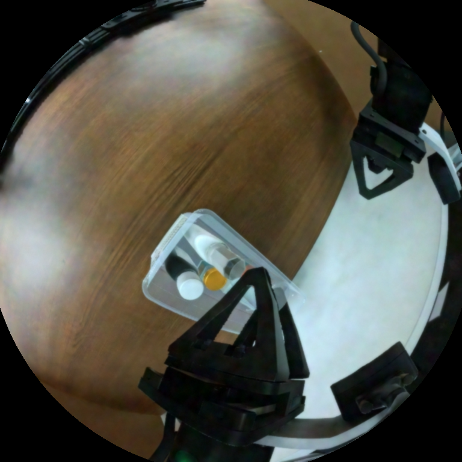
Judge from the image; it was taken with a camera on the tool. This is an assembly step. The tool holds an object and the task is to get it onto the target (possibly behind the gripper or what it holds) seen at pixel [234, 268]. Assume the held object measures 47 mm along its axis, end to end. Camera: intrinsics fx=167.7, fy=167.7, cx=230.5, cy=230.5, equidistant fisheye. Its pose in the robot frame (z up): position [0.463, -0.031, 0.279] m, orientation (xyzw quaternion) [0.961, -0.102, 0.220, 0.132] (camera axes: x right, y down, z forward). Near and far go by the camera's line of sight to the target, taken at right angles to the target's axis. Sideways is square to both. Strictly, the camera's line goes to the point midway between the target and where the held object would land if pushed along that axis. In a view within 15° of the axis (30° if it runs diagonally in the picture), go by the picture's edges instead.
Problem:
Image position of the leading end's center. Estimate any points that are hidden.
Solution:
(244, 274)
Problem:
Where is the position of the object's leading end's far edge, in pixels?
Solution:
(253, 281)
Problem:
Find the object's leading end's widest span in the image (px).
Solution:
34 px
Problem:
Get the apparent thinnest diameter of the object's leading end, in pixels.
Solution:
25 px
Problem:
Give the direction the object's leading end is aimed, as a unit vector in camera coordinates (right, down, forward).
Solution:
[-0.44, -0.22, 0.87]
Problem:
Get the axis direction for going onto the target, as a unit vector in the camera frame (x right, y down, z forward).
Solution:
[-0.45, -0.21, 0.87]
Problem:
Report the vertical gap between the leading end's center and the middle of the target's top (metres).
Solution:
0.0120 m
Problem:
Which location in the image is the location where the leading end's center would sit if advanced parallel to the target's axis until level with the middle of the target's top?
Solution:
(238, 269)
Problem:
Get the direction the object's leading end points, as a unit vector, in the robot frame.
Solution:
[0.01, 0.01, -1.00]
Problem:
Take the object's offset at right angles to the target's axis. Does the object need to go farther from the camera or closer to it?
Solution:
Closer to the camera, by 3.3 mm.
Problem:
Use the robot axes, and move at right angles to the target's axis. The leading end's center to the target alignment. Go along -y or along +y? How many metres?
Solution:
+y, 0.0016 m
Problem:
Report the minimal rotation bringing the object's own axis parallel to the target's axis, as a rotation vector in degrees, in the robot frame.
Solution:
[-1, 1, 0]
